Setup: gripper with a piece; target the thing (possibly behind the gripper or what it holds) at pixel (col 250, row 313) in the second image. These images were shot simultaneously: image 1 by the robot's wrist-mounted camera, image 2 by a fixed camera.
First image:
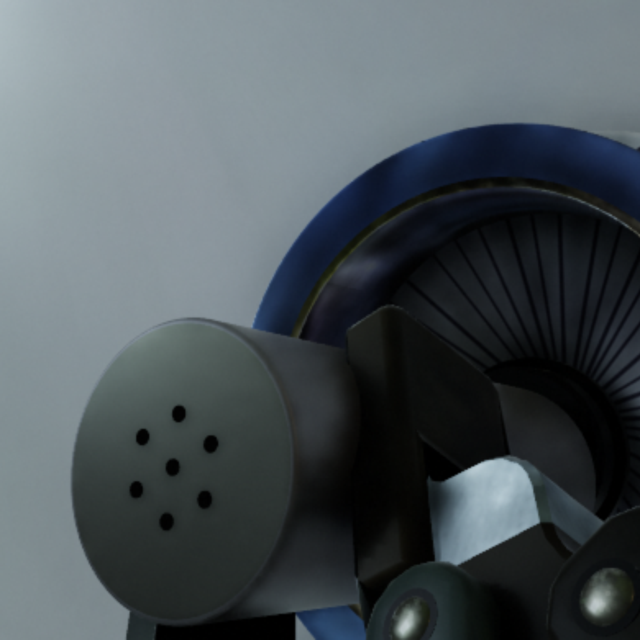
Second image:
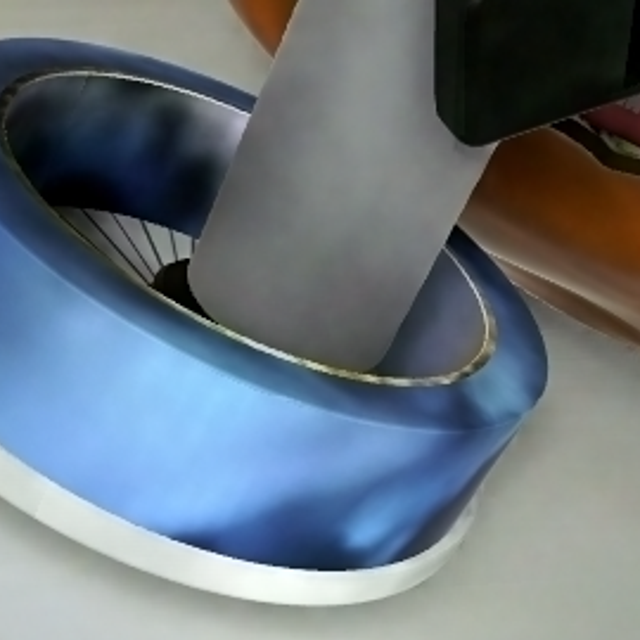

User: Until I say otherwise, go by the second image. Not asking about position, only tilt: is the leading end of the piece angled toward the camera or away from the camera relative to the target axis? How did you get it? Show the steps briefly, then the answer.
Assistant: Leading end at [288, 305]
30 mm back along its center line: [374, 125]
If it were straight, that would be at [385, 126]
The difference has a component of 4.0 px toward the camera
At about 2.16 px/mm, that's 4.0 / 2.16 = 1.9 mm
Its tail end leans asin(1.9 / 30) = 4° that way, so its leading end points away from the camera
Answer: Away
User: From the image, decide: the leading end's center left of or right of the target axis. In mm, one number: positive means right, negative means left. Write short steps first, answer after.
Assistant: Leading end at [288, 305], target at [250, 313]
Gap along the axis ≈ 3.9 mm
Pushed straight on, it lands at [277, 327]
Its miss has a component of 30.6 px right
Scale that way ≈ 6.81 px/mm
Offset = 30.6 / 6.81 = 4.5 mm
Answer: 4.5
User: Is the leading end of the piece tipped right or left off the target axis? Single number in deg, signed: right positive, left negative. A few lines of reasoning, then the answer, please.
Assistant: Leading end at [288, 305]
30 mm back along its center line: [374, 125]
If it were straight, that would be at [385, 126]
The difference has a component of 10.8 px left
At about 7.46 px/mm, that's 10.8 / 7.46 = 1.4 mm
Its tail end leans asin(1.4 / 30) = 3° that way, so its leading end points right
Answer: 3
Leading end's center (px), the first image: [503, 482]
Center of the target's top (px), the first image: [515, 454]
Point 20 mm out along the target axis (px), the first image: [465, 457]
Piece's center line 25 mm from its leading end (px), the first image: [427, 479]
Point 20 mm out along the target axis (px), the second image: [310, 198]
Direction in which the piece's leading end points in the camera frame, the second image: [-0.37, 0.74, 0.56]
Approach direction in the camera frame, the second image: [-0.43, 0.75, 0.50]
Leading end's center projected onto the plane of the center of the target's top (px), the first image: [512, 481]
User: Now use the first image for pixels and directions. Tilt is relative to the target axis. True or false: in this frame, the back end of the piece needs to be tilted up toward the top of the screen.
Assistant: False
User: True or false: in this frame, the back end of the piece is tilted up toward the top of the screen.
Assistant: True
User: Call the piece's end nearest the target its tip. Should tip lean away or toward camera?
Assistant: away
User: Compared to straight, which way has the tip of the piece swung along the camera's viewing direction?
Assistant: Toward the camera
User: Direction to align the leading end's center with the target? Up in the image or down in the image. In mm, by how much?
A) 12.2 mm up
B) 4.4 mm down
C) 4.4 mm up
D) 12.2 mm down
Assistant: C
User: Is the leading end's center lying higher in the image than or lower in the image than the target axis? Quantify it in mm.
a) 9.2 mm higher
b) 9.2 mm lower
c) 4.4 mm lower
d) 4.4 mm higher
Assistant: c
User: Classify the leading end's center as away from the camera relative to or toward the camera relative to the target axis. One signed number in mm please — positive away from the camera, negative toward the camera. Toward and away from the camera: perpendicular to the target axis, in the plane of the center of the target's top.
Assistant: 1.1
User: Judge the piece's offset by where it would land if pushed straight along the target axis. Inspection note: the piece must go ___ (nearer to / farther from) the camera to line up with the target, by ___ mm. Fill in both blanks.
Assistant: Nearer to, 1.1 mm
